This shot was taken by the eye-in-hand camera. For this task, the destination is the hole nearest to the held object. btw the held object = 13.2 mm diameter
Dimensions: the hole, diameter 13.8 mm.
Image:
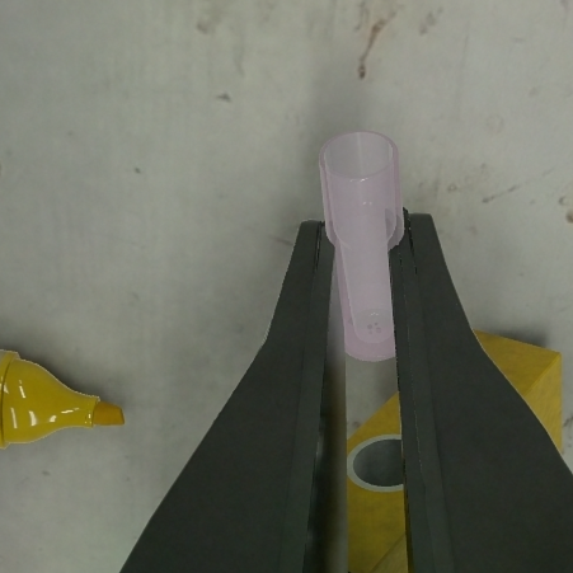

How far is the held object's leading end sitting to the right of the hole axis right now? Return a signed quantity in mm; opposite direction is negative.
-0.1
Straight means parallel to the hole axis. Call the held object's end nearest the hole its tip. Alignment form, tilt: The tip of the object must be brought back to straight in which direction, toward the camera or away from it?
The tip must be brought back 17.3° toward the camera.
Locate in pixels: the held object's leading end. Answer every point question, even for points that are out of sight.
(374, 332)
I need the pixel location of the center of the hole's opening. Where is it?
(389, 462)
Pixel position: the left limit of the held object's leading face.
(336, 336)
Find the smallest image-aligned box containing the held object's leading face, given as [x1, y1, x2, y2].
[336, 304, 412, 362]
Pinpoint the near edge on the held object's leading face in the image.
(377, 362)
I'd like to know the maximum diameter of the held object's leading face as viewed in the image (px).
75 px
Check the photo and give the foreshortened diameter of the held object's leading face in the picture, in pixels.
57 px
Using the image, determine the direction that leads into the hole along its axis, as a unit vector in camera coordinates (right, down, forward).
[0.09, 0.87, 0.48]
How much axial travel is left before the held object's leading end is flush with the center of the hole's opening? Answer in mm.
28.9 mm
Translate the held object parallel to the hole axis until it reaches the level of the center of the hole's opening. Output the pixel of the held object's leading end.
(388, 462)
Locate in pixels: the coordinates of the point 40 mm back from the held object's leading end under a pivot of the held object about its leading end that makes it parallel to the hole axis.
(350, 114)
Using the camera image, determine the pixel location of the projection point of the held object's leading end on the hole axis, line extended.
(374, 332)
